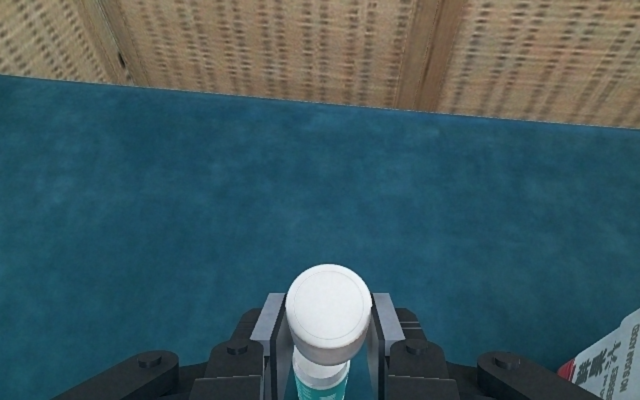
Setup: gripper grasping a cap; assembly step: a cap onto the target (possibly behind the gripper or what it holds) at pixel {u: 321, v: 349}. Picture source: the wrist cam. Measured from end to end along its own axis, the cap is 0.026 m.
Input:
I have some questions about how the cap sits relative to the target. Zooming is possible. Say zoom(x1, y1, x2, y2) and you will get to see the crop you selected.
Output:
zoom(240, 230, 410, 400)
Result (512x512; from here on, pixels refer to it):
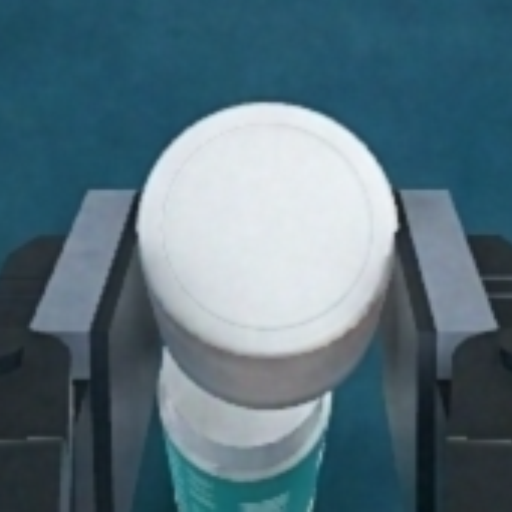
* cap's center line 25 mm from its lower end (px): (267, 225)
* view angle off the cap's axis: 14.5°
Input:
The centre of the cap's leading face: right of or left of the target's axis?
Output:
right
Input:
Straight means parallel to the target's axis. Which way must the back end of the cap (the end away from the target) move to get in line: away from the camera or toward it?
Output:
Away from the camera
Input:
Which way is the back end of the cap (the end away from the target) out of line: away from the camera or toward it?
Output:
Toward it
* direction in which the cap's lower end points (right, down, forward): [0.02, 0.49, 0.87]
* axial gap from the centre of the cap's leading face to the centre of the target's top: 34.8 mm
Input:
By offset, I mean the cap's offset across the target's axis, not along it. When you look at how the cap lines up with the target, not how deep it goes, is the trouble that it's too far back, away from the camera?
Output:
No
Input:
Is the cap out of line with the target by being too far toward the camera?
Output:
Yes
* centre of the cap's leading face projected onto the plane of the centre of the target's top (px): (264, 379)
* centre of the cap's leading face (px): (267, 293)
